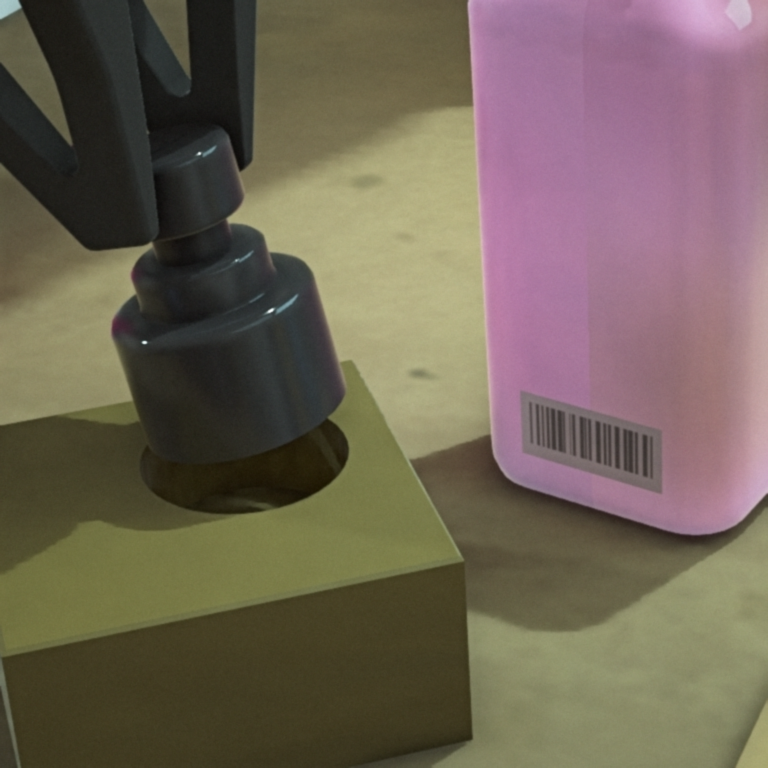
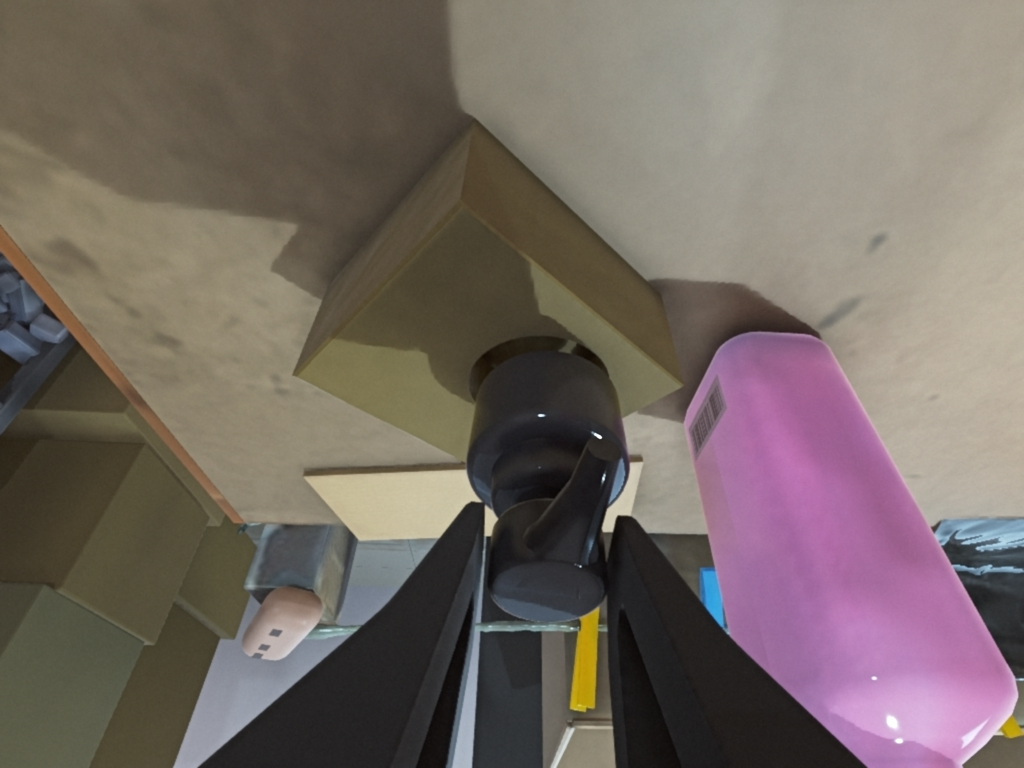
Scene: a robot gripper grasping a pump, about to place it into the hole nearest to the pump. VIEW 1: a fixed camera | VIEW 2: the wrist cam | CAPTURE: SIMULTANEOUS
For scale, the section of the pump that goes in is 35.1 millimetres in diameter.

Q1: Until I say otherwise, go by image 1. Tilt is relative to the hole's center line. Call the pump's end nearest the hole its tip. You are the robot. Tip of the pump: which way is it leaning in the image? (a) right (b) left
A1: a
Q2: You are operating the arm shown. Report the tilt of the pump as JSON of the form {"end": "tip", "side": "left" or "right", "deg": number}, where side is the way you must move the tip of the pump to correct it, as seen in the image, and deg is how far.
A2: {"end": "tip", "side": "left", "deg": 10.6}
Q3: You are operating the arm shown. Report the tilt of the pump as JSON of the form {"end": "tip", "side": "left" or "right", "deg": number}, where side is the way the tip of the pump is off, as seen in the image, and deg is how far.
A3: {"end": "tip", "side": "right", "deg": 10.6}
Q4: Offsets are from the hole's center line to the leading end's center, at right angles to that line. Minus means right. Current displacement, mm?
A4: -1.1 mm
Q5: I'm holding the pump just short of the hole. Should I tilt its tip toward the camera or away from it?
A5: Away from the camera.
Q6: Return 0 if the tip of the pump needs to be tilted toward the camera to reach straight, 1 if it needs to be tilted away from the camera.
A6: 1
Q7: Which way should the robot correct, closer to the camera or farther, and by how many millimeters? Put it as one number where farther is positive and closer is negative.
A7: -1.6 mm
